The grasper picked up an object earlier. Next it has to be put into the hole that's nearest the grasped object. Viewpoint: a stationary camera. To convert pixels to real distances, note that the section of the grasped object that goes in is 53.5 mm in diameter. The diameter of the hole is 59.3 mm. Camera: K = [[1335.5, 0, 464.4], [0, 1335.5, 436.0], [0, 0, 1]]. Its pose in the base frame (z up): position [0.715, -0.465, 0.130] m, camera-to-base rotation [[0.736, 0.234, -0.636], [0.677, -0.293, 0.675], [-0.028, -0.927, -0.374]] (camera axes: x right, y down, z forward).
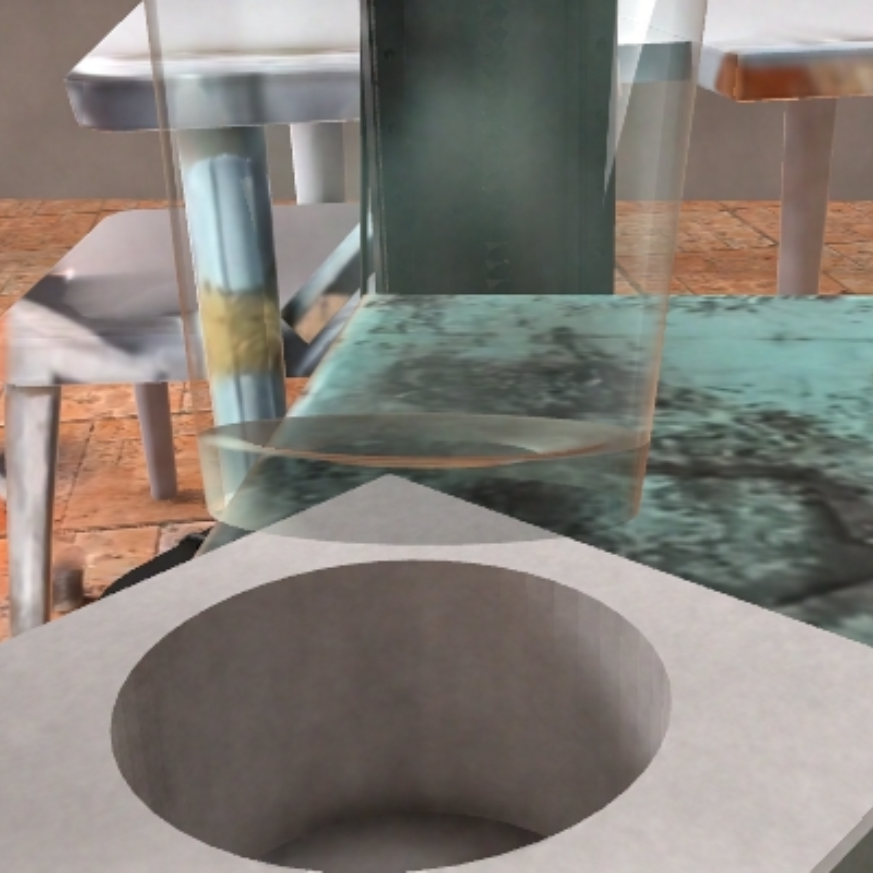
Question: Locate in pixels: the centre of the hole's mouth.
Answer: (393, 686)
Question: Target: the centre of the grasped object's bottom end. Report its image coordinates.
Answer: (423, 506)
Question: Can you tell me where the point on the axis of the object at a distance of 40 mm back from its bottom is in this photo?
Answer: (428, 119)
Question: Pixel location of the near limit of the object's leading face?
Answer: (433, 548)
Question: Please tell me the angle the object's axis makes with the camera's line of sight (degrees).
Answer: 80 deg
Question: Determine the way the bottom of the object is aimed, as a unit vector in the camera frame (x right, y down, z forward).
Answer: [-0.02, 0.99, 0.11]
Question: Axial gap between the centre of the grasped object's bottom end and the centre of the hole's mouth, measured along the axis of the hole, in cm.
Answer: 1.91 cm
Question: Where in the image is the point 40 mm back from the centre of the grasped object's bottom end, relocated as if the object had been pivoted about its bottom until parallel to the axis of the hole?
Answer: (406, 121)
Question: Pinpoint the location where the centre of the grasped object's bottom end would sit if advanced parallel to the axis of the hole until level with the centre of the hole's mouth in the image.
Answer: (430, 662)
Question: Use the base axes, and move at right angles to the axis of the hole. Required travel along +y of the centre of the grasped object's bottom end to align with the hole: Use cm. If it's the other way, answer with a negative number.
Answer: -0.61
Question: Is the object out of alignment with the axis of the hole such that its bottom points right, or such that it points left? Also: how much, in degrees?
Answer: left, 3 deg
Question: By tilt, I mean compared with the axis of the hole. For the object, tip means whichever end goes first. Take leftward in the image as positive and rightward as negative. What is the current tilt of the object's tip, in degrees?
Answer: 3°
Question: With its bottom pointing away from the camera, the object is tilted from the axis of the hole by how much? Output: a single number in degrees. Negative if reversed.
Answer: -15
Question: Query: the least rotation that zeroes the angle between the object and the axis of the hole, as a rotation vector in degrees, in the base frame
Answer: [13, 9, 0]
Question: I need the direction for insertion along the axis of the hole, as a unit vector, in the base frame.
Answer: [0.00, 0.00, -1.00]
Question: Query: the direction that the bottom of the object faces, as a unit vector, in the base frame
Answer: [0.15, -0.22, -0.96]
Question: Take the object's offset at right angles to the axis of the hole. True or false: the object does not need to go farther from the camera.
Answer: True
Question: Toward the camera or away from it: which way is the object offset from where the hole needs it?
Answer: Away
